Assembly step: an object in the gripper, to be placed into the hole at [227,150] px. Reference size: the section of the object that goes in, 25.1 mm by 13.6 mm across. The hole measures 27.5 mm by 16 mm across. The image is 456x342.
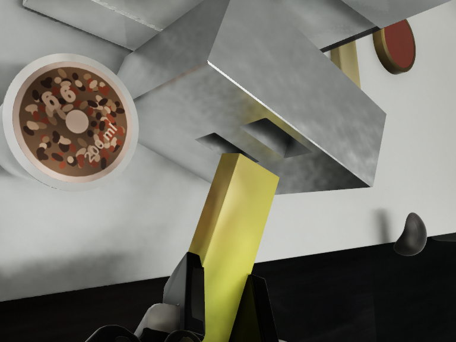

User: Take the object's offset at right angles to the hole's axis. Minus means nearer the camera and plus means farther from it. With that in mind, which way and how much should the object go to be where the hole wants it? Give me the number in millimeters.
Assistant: +5.0 mm
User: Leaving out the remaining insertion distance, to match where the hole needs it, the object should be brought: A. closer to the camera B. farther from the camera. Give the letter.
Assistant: B
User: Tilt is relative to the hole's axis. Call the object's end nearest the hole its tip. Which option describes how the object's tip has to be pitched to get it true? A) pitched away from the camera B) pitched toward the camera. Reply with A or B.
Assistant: A
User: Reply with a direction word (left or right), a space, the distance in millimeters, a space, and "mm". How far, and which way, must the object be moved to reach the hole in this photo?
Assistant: left 11.9 mm
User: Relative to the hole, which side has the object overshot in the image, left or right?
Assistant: Right
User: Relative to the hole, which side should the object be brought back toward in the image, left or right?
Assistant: Left
